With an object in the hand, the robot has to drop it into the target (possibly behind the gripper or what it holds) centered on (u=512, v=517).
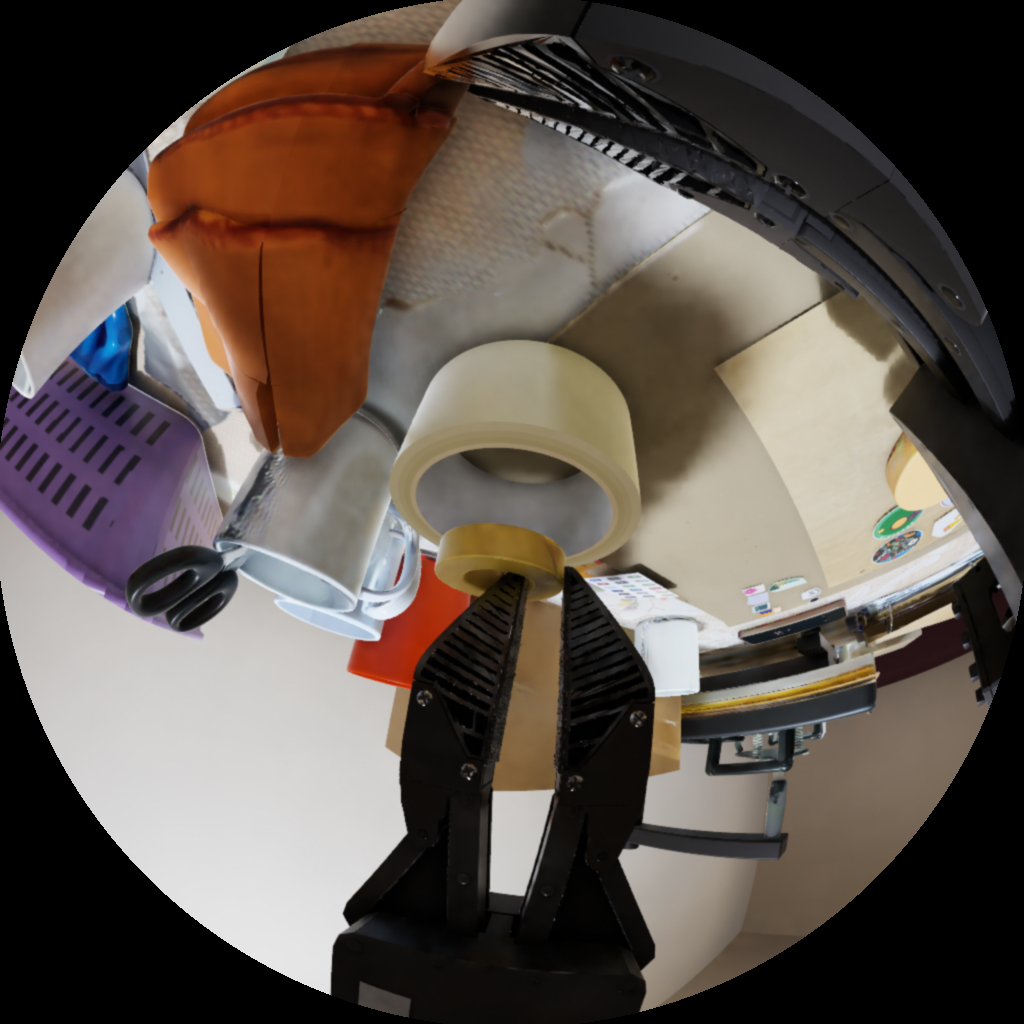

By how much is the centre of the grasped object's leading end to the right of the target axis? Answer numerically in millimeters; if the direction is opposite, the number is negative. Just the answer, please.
-2
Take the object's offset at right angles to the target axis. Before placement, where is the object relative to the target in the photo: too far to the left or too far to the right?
It's too far to the left.
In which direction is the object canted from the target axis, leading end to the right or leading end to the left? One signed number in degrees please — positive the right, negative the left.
-1
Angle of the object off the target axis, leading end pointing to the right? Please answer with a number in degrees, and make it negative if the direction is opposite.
-1
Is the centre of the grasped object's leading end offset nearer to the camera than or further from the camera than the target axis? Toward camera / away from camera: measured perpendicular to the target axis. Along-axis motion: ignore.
Further
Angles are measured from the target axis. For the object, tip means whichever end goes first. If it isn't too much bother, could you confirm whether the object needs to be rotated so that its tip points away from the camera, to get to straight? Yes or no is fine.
Yes
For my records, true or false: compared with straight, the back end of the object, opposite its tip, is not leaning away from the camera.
False
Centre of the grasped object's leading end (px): (502,552)
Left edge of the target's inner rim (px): (415,502)
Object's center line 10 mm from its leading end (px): (499,577)
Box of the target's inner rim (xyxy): [415, 448, 612, 561]
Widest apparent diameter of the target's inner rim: 199 px
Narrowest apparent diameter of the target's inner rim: 110 px
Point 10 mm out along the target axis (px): (508,539)
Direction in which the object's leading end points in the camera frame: [0.12, -0.86, 0.50]
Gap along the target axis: 14 mm
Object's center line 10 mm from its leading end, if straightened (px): (498,577)
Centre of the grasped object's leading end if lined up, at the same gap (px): (507,548)
